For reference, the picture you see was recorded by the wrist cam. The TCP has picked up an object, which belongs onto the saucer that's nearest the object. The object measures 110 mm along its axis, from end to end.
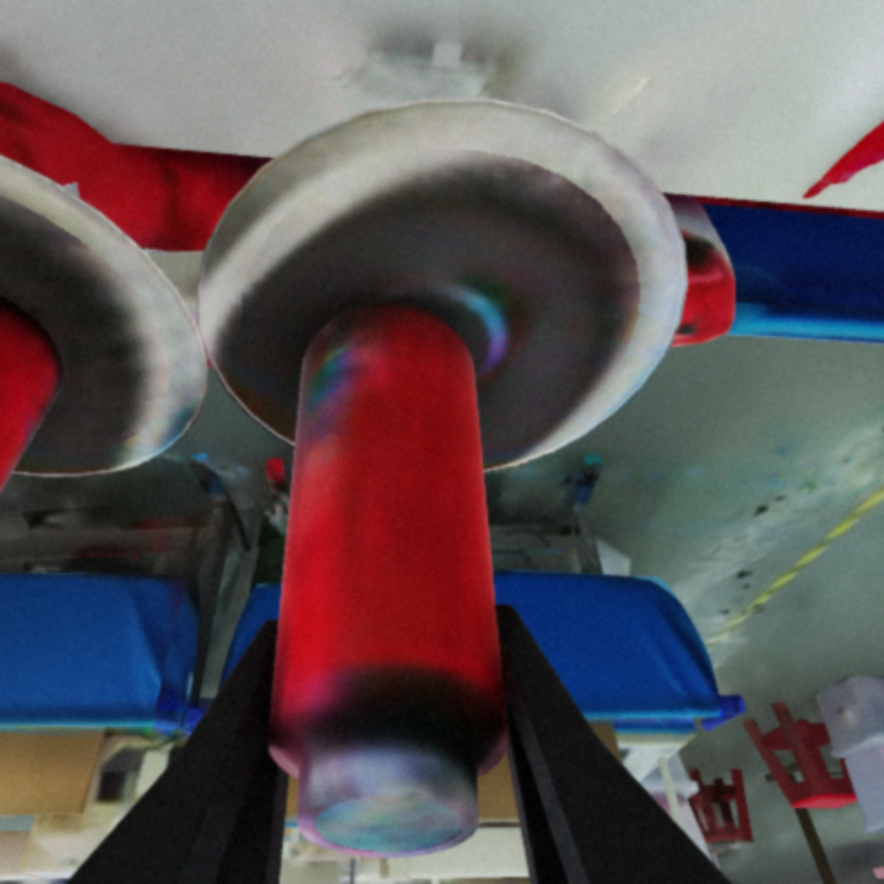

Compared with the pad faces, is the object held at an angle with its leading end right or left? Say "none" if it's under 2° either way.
none
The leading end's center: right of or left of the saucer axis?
left
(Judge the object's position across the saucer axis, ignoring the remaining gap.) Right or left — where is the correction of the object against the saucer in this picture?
Right
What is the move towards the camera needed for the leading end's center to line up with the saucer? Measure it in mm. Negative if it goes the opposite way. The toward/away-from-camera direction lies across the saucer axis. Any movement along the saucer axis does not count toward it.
5.1
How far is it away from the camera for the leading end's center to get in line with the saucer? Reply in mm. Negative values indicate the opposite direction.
-5.1
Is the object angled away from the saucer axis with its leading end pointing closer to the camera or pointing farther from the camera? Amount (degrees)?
farther, 10°
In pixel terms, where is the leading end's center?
(388, 371)
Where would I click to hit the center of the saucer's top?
(438, 338)
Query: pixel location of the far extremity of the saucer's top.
(439, 476)
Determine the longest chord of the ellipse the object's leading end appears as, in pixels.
162 px
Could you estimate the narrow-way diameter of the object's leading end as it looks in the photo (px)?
133 px
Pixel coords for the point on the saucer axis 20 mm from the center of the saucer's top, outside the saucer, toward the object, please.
(443, 390)
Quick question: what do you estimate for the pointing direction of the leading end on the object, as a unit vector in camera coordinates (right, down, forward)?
[0.00, -0.60, 0.80]
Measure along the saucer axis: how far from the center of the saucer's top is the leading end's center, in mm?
6.9 mm
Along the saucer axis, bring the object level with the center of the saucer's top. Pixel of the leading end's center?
(387, 354)
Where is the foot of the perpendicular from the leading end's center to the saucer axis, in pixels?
(439, 355)
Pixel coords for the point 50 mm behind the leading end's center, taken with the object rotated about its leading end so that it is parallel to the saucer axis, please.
(389, 528)
